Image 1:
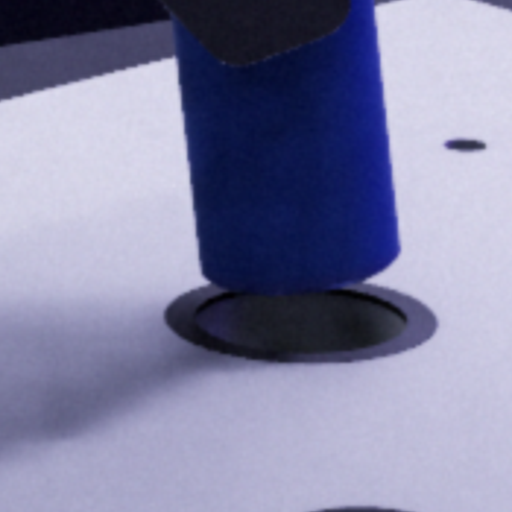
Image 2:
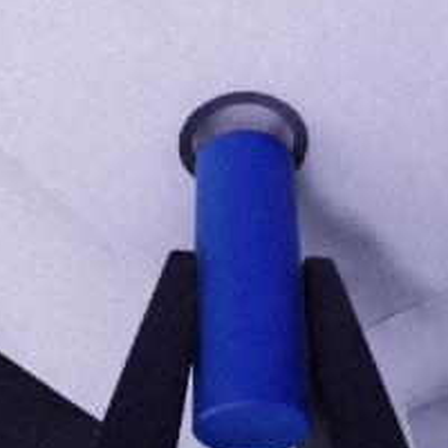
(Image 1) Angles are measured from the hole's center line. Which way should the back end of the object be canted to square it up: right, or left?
It should be canted right.

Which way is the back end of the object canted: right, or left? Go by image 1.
It's canted left.
